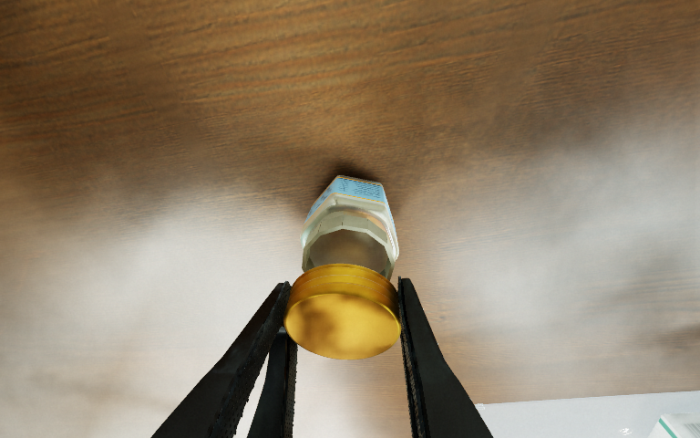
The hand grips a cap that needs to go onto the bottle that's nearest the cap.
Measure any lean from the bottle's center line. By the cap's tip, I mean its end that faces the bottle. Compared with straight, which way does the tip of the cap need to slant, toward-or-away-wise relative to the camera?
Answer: Away from the camera
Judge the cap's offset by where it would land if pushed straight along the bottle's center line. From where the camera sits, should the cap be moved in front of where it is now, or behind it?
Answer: in front
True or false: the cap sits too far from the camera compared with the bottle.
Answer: True
